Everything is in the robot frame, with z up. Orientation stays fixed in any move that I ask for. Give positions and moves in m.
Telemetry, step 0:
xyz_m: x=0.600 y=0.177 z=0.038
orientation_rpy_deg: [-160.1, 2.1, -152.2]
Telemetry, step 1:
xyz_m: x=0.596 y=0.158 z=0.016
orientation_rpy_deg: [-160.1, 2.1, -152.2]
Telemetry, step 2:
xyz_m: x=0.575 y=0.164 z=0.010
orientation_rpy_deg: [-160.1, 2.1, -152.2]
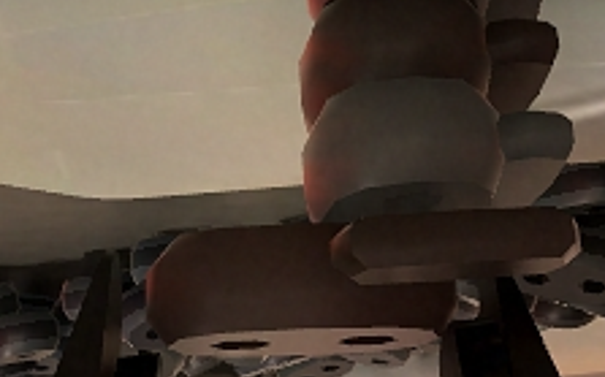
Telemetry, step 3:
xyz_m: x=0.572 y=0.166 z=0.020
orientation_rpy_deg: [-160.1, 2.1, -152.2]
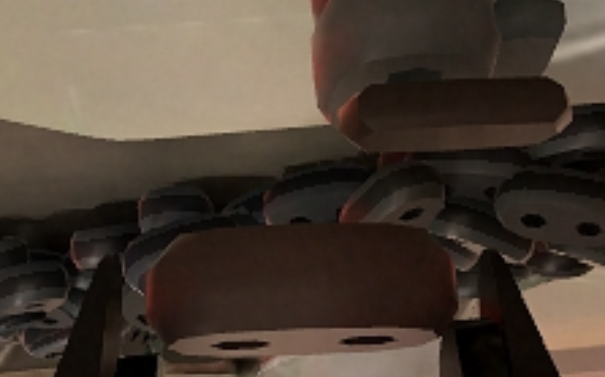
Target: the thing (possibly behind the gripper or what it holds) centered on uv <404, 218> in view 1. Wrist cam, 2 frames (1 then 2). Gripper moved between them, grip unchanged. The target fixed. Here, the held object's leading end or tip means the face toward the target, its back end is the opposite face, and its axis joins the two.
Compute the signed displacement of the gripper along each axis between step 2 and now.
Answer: x=-0.003 y=0.002 z=0.010
